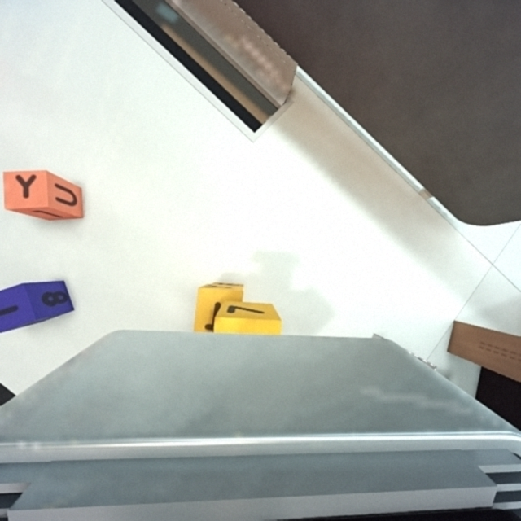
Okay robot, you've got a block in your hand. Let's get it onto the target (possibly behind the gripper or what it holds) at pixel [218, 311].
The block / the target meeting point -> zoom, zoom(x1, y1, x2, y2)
zoom(170, 220, 340, 390)
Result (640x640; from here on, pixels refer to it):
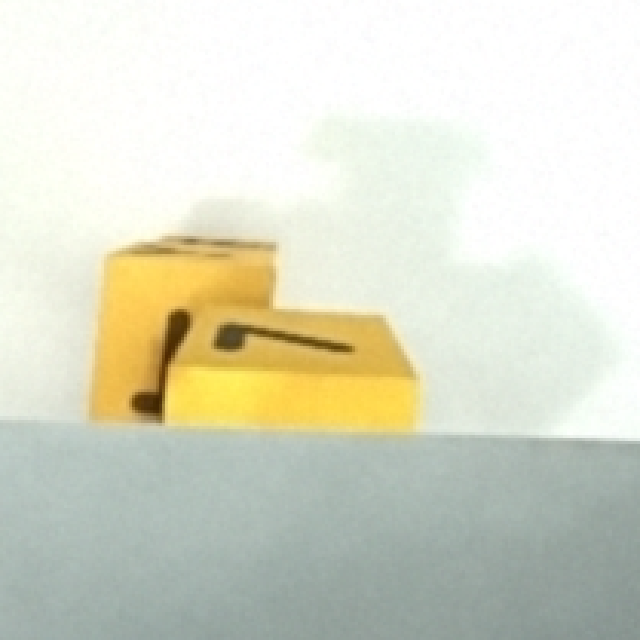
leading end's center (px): [287, 400]
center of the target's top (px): [182, 345]
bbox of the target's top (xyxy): [85, 254, 274, 436]
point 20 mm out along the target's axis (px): [171, 364]
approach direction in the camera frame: [-0.10, 0.05, 0.99]
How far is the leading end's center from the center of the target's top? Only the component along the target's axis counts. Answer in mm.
Hard to tell at this size: probably 0 to 20 mm. A closer look would settle it.
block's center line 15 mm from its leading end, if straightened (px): [288, 421]
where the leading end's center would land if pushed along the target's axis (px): [286, 380]
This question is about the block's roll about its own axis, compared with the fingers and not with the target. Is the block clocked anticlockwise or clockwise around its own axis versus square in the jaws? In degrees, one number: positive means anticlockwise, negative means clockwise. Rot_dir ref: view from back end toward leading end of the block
0
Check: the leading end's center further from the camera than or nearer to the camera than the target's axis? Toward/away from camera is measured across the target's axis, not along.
further
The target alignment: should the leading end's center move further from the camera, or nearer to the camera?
nearer
